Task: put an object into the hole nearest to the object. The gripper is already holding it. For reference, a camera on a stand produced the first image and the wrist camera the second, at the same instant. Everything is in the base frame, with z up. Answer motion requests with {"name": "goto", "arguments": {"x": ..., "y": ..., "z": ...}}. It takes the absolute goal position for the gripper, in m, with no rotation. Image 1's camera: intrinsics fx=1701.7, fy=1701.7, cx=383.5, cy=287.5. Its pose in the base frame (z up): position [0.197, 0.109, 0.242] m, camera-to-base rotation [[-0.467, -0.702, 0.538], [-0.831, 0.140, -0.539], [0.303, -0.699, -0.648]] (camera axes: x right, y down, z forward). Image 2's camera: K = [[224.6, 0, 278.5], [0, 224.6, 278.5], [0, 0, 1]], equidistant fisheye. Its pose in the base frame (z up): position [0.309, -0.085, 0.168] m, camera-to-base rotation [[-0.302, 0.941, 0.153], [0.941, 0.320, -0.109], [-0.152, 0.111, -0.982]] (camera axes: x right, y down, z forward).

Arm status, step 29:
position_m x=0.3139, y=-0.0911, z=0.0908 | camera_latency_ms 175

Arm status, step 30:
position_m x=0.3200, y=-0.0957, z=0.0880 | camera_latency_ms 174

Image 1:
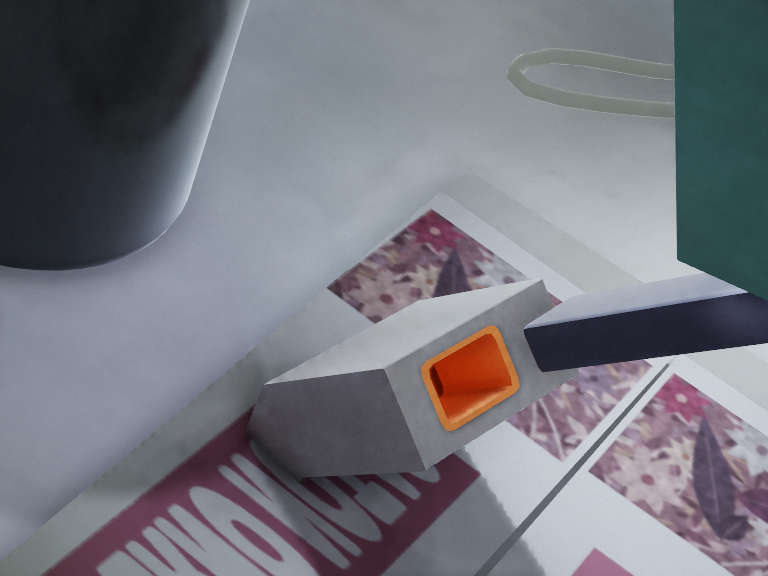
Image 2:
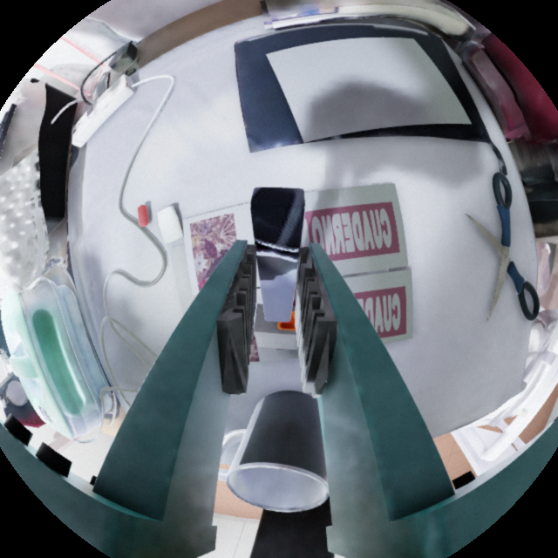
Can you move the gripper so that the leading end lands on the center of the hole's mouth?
{"name": "goto", "arguments": {"x": 0.3253, "y": -0.0851, "z": 0.0723}}
